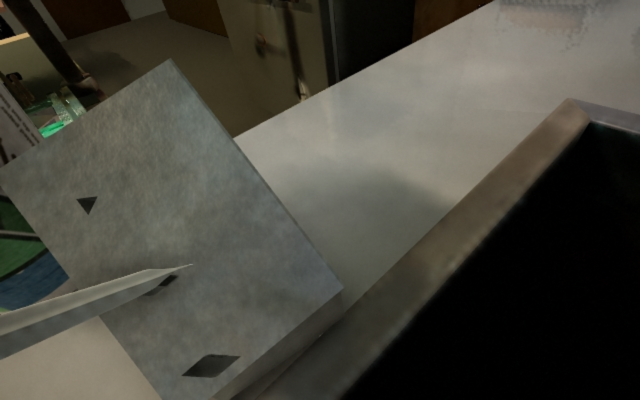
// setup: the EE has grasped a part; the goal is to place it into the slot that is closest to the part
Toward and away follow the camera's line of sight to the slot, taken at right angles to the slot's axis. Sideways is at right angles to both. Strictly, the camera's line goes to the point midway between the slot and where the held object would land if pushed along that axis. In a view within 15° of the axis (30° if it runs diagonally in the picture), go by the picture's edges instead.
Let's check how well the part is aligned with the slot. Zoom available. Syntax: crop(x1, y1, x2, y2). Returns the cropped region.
crop(0, 40, 360, 400)
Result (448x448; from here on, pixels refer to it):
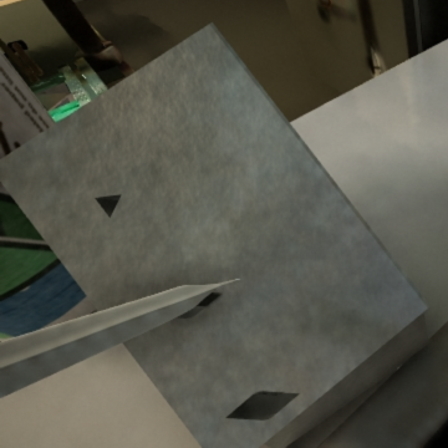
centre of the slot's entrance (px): [185, 304]
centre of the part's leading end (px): [205, 289]
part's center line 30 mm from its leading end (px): [77, 337]
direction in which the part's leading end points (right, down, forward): [-0.07, 0.08, 0.99]
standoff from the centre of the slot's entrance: 6 mm
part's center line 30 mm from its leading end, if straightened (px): [80, 337]
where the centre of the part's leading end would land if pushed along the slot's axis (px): [218, 284]
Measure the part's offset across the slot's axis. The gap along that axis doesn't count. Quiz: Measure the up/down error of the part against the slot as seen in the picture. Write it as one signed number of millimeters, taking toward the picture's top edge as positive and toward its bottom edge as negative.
+1 mm
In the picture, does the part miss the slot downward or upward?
It misses upward in the picture.
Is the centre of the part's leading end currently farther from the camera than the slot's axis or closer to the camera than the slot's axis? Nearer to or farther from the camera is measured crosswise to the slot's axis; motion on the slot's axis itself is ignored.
closer
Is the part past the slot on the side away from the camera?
No
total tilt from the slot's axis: 1°
